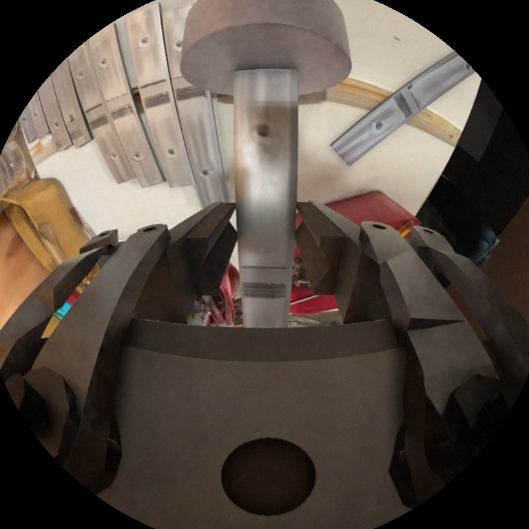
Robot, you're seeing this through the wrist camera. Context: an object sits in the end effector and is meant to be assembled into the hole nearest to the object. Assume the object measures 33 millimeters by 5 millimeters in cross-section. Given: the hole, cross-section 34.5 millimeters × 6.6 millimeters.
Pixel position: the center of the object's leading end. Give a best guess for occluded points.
(265, 71)
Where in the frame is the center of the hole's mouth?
(265, 71)
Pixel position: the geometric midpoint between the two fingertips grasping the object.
(265, 220)
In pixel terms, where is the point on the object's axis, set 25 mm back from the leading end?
(265, 109)
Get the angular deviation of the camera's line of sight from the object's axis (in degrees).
61
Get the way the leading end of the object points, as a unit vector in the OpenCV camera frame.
[0.00, -0.89, -0.46]
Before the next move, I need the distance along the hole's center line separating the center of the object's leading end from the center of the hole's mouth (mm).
1
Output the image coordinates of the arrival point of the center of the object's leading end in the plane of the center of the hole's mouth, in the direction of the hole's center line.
(265, 69)
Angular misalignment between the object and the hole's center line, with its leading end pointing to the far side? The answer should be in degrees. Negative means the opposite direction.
0
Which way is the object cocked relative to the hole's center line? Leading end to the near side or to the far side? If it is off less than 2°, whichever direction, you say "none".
none
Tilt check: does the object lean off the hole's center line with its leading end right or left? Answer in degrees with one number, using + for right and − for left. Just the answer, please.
+1
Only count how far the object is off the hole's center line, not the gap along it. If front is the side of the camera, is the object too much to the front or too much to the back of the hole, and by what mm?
Too much to the front, 3 mm.
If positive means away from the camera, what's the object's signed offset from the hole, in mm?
-3 mm
